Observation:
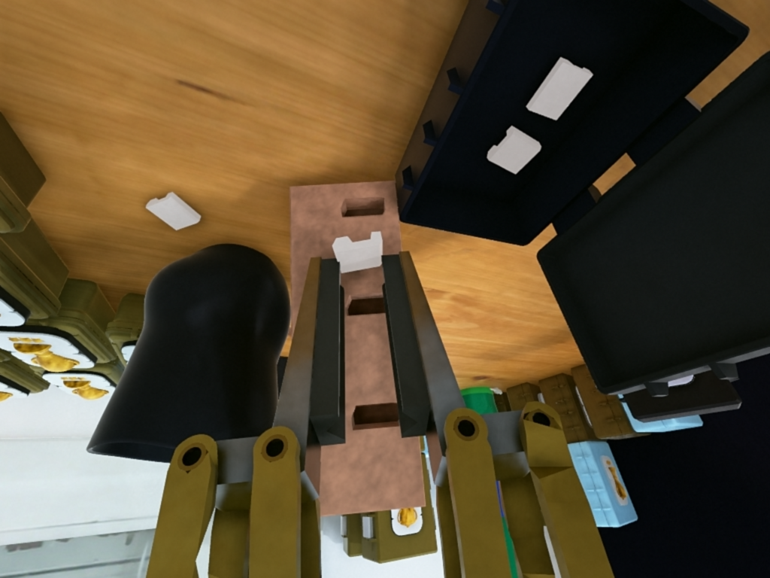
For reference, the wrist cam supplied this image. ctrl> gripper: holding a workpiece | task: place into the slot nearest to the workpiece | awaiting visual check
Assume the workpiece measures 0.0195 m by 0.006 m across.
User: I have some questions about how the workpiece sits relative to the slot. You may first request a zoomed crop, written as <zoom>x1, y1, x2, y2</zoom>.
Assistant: <zoom>300, 210, 440, 350</zoom>
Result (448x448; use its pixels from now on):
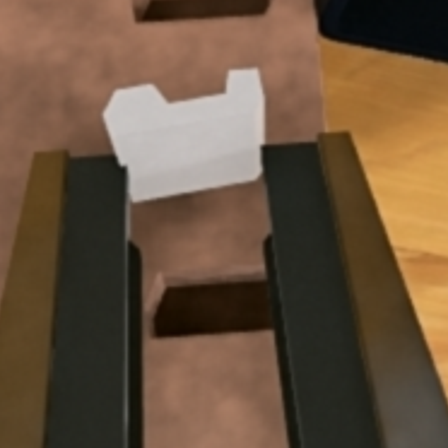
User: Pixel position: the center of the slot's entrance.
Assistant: (221, 300)
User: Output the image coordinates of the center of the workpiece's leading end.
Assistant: (194, 171)
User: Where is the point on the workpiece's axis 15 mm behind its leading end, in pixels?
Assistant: (186, 125)
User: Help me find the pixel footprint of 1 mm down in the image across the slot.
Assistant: 6.2
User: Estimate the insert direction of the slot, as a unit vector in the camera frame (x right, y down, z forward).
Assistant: [-0.02, 0.22, 0.97]
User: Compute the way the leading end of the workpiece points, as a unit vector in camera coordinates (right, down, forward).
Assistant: [-0.01, 0.31, 0.95]
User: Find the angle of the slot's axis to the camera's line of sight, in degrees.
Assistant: 10
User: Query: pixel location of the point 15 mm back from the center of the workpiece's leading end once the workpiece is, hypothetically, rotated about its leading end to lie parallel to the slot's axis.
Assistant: (188, 135)
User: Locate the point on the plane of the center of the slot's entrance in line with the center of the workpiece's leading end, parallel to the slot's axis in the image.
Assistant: (201, 209)
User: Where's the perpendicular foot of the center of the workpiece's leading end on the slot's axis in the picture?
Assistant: (217, 273)
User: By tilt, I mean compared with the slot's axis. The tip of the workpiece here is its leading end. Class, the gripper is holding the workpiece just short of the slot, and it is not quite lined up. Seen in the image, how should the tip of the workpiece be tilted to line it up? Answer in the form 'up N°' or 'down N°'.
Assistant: up 5°
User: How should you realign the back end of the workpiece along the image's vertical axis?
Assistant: Tilt it down
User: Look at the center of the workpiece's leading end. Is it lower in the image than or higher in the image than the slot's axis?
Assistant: higher
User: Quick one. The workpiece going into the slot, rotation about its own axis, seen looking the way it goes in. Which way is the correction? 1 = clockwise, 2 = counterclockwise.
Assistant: 1
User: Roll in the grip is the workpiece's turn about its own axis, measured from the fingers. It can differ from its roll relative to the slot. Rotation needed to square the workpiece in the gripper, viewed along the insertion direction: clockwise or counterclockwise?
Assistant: Clockwise
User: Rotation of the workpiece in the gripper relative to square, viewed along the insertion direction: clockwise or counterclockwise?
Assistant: Counterclockwise
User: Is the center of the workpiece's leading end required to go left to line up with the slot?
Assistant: no
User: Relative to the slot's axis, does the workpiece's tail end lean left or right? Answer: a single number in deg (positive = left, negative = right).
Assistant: 1
